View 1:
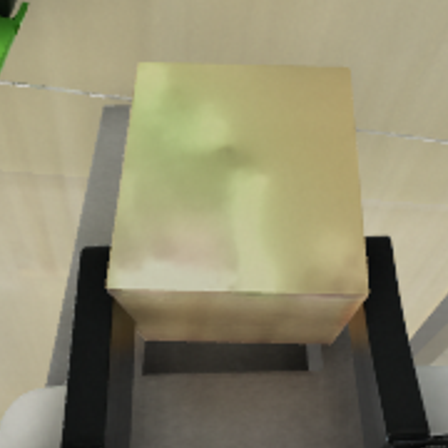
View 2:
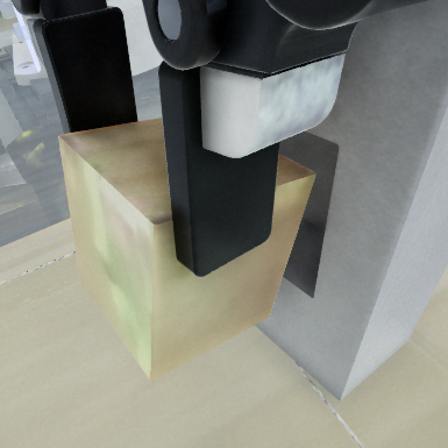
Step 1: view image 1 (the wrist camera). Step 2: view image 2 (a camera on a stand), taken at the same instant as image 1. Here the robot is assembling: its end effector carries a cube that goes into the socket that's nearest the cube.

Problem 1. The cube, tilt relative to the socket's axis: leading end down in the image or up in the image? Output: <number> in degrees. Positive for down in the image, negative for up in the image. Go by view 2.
9

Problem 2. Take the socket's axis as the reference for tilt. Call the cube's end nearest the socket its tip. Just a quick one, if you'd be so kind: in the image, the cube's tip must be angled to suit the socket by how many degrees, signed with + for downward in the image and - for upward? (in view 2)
-9°

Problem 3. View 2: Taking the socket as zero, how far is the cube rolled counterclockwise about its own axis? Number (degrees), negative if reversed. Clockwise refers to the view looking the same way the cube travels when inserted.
-3

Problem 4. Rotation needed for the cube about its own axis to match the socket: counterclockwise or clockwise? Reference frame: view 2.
counterclockwise

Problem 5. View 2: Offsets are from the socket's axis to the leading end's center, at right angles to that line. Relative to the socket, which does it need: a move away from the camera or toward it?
toward

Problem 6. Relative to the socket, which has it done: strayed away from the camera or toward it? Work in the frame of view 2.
away

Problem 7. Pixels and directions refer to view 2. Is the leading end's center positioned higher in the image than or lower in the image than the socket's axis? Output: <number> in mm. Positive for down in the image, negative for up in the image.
0.9

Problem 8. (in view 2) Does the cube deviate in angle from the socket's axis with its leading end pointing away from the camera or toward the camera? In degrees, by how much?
away, 10°
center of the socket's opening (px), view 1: (223, 277)
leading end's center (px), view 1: (240, 246)
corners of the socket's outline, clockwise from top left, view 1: (143, 202), (303, 199), (323, 370), (122, 375)
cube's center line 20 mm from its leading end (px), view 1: (240, 217)
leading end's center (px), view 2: (236, 216)
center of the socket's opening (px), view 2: (260, 198)
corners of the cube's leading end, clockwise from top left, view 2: (199, 109), (318, 172), (270, 317), (187, 242)
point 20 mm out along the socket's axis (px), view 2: (209, 229)
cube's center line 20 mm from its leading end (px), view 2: (185, 234)
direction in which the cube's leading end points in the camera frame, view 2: [0.82, -0.34, 0.46]
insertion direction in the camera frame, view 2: [0.81, -0.50, 0.30]
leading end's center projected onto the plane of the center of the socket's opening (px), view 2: (250, 208)
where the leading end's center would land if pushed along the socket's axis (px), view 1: (240, 257)

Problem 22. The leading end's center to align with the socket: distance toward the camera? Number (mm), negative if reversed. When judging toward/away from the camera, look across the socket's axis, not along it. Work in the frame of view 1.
6.1

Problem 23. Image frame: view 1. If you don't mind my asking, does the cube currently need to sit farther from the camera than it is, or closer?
closer
